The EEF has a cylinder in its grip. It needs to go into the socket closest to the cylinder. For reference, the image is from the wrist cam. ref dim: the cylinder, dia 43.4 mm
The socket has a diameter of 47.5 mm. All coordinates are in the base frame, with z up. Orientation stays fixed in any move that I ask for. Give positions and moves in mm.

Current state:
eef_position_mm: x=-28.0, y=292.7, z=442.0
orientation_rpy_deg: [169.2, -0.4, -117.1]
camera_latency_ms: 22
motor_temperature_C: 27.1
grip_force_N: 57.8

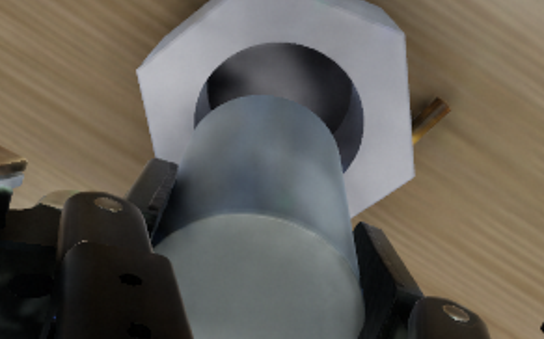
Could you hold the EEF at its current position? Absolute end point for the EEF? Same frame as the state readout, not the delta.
x=-28.0, y=292.7, z=442.0
